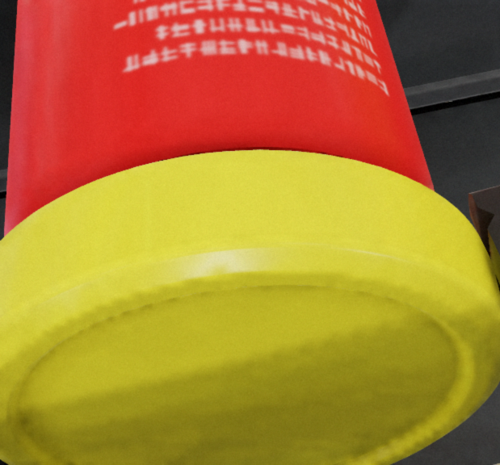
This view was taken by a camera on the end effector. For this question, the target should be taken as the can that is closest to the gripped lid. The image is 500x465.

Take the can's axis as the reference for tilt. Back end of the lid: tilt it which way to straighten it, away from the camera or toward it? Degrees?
Away from the camera, 9°
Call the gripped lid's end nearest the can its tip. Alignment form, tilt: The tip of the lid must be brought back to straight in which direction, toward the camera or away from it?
The tip must be brought back 9° toward the camera.
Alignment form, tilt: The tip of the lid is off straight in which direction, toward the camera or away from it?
The tip is off straight by 9° away from the camera.
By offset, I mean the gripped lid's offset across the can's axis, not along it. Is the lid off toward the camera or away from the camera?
toward the camera
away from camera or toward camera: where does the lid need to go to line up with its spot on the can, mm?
away from camera, 4.4 mm
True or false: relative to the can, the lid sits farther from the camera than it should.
False
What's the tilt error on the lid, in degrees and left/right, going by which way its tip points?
2° right
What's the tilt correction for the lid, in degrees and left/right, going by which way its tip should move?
2° left
